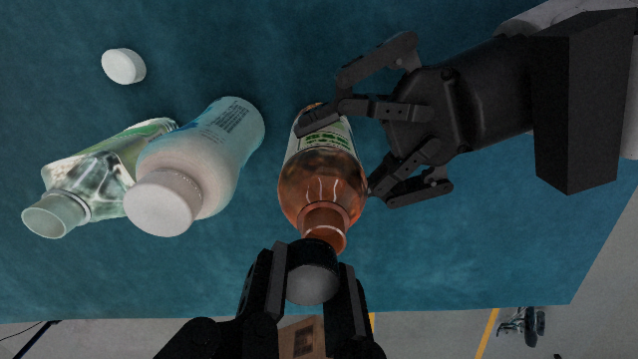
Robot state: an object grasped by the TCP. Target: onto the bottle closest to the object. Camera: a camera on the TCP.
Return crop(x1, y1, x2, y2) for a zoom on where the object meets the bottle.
crop(250, 180, 390, 320)
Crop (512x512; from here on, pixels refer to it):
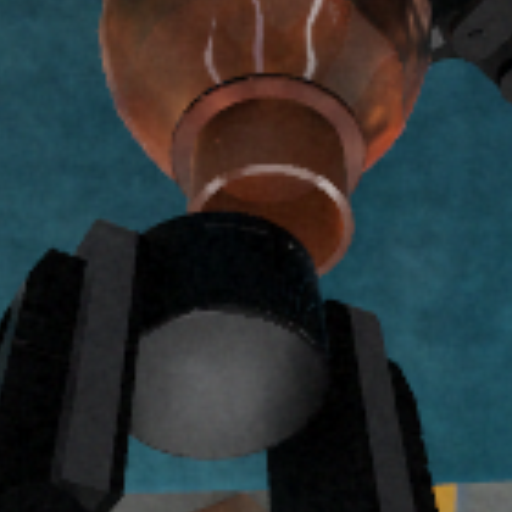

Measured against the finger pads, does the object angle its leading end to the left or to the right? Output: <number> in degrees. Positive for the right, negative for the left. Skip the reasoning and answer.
0

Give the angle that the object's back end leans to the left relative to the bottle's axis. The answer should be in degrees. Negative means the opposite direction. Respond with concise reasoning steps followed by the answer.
Leading end at [214, 289]
10 mm back along its center line: [216, 345]
If it were straight, that would be at [211, 346]
The difference has a component of 4.7 px to the right
At about 7.45 px/mm, that's 4.7 / 7.45 = 0.6 mm
Its back end leans asin(0.6 / 10) = 3° that way, so its leading end points to the left
=> -3

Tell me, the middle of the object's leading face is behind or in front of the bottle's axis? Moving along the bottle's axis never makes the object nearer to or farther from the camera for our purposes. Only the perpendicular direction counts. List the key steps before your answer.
Leading end at [214, 289], bottle at [269, 229]
Gap along the axis ≈ 8.5 mm
Pushed straight on, it lands at [216, 246]
Its miss has a component of 17.5 px away from the viewer
Scale that way ≈ 4.95 px/mm
Offset = 17.5 / 4.95 = 3.5 mm
=> behind

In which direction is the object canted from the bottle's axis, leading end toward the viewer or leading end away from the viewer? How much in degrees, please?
1 deg away
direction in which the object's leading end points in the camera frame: [-0.06, -0.48, 0.87]
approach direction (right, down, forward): [0.00, -0.49, 0.87]
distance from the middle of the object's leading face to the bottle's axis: 8.7 mm
